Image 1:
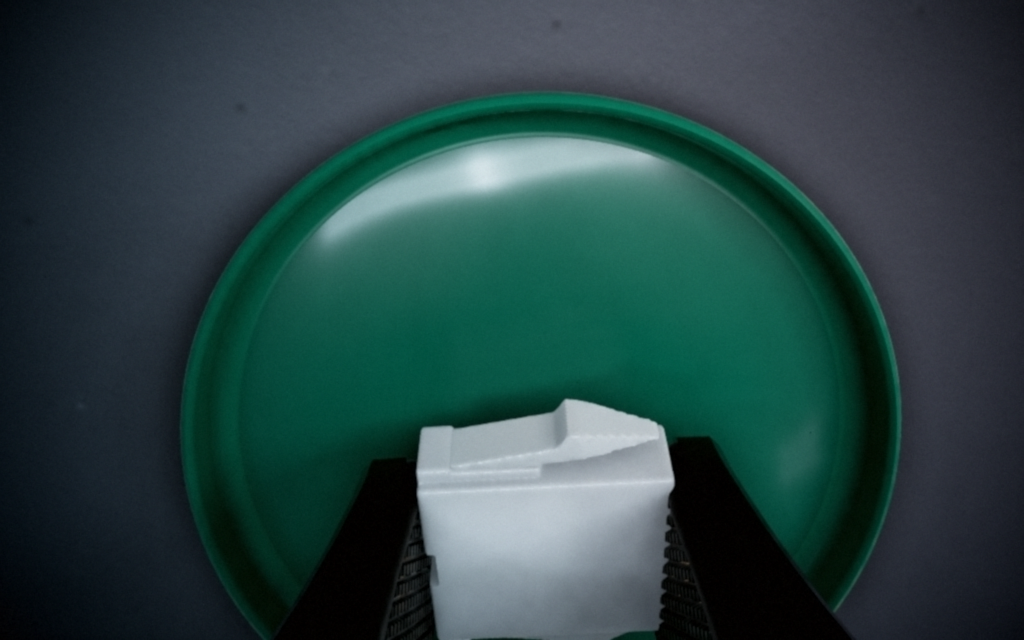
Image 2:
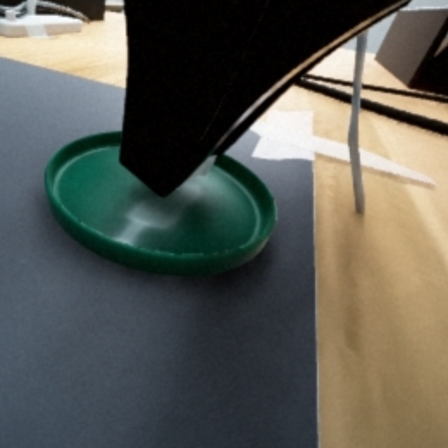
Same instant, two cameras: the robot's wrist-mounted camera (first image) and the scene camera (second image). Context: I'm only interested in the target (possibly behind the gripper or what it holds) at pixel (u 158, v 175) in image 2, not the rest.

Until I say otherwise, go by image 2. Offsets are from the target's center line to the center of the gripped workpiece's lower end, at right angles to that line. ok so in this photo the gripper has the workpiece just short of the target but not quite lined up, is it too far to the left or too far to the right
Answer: too far to the right
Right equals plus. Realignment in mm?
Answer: -1.1 mm
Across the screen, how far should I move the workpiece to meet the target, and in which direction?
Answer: 1.1 mm to the left
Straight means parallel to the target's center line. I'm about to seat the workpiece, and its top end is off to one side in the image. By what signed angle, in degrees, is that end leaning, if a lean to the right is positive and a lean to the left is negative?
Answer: 11.9°
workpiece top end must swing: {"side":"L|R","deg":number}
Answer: {"side":"L","deg":11.9}
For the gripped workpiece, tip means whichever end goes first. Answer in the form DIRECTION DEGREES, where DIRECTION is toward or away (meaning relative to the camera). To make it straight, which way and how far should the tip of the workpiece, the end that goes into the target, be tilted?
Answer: toward 7.5
